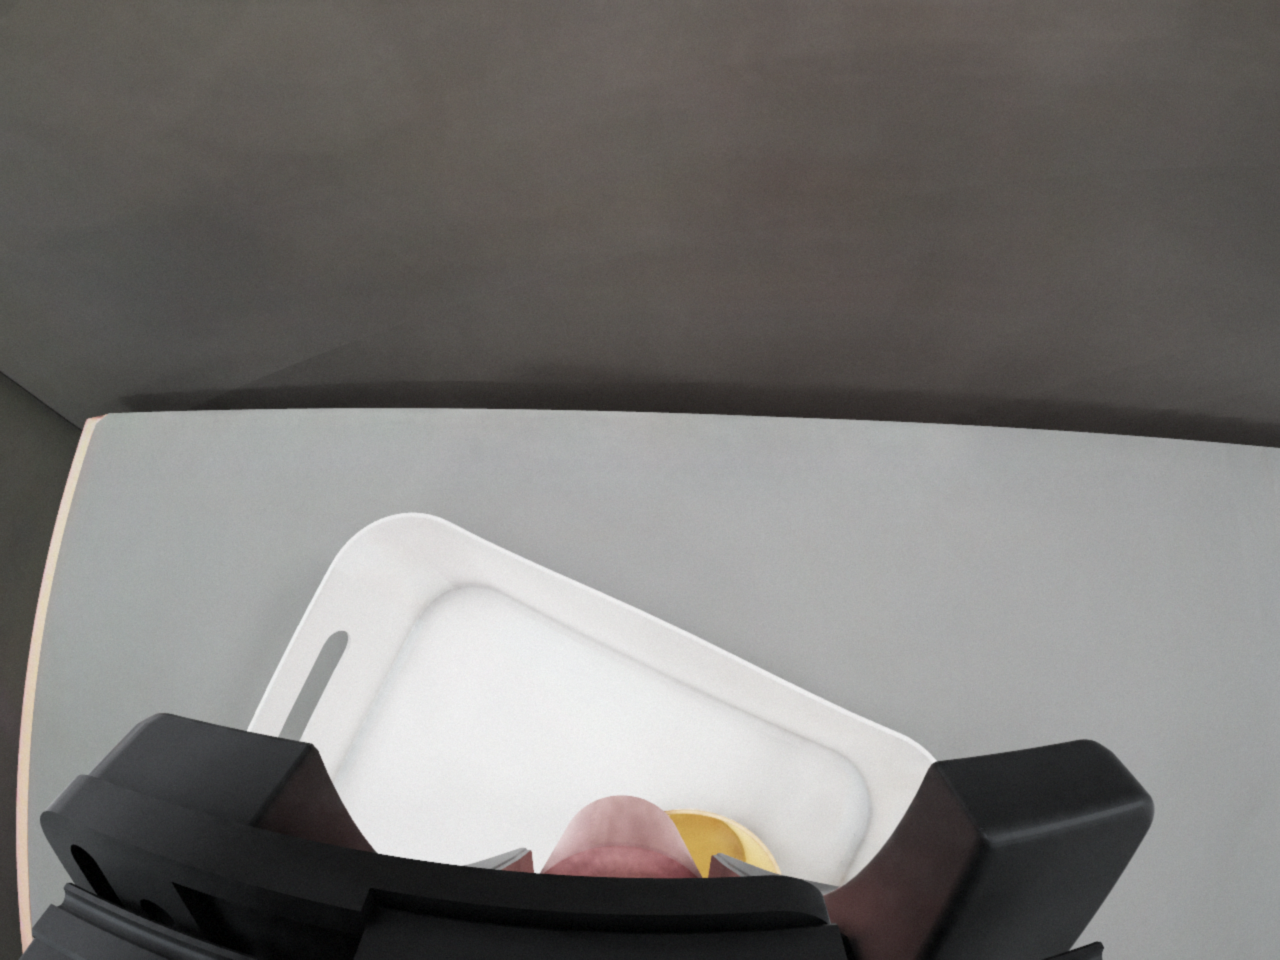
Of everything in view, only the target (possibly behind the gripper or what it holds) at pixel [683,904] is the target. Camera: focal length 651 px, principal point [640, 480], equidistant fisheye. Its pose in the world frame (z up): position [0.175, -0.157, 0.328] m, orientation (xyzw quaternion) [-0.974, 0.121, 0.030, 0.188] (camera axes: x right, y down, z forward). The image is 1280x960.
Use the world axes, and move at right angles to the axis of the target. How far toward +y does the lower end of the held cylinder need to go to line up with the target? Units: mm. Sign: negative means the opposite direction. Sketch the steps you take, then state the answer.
Move to the right ≈ 22.1 mm, along [0.97, -0.23, 0.00]
Move toward the bottom of the picture ≈ 22.5 mm, along [-0.23, -0.97, 0.00]
y: 22.1 × -0.23 + 22.5 × -0.97 = -26.9 mm
So: -26.9

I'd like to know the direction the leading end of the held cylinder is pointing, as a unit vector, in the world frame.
[-0.12, 0.02, -0.99]

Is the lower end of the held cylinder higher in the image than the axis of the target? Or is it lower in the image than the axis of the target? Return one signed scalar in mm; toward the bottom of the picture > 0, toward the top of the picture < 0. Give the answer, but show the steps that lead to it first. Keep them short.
Leading end at [621, 852], target at [683, 904]
Gap along the axis ≈ 6.6 mm
Pushed straight in, it lands at [624, 848]
Its miss has a component of 55.4 px toward the top of the picture
Scale that way ≈ 2.46 px/mm
Offset = 55.4 / 2.46 = 22.5 mm
So: -22.5

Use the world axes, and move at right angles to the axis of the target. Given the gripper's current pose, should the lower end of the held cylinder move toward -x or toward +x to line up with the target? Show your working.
Move to the right ≈ 22.1 mm, along [0.97, -0.23, 0.00]
Move toward the bottom of the picture ≈ 22.5 mm, along [-0.23, -0.97, 0.00]
x: 22.1 × 0.97 + 22.5 × -0.23 = 16.3 mm
So: +x

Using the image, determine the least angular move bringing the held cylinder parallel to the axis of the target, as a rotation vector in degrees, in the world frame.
[-1, -7, 0]

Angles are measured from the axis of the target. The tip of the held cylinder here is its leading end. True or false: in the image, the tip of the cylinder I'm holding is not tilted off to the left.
False

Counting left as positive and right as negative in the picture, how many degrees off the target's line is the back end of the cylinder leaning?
-7°
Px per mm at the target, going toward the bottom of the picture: 2.4
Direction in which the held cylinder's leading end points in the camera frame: [-0.02, 0.37, 0.93]
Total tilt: 7 degrees
